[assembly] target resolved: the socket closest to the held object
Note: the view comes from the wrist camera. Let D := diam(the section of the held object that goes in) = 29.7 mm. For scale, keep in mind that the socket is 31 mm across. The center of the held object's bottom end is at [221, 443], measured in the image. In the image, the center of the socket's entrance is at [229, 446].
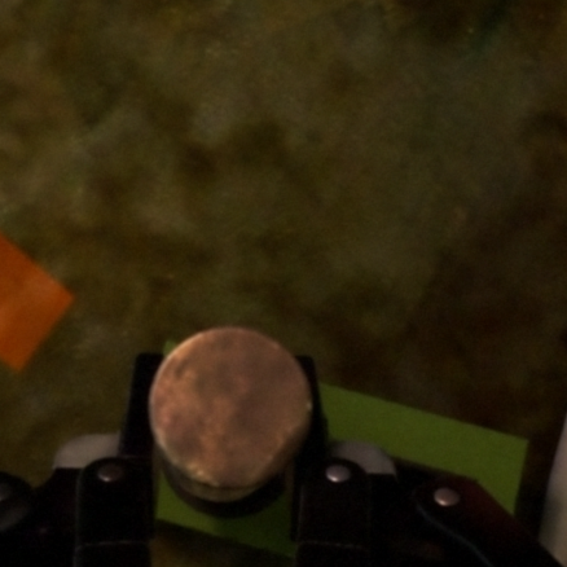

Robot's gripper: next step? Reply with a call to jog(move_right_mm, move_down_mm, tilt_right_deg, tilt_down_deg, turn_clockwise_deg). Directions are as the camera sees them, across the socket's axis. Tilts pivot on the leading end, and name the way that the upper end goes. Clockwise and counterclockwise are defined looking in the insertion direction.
jog(2.0, 0.6, -1, 0, 0)
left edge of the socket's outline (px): [169, 446]
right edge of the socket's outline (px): [288, 446]
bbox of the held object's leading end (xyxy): [163, 386, 278, 502]
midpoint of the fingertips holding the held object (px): [225, 387]
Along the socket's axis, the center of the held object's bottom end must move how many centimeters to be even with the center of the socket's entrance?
Hard to tell from nearly end-on: roughly 0.00 to 1.30 cm. A side view would settle it.
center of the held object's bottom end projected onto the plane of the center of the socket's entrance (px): [221, 444]
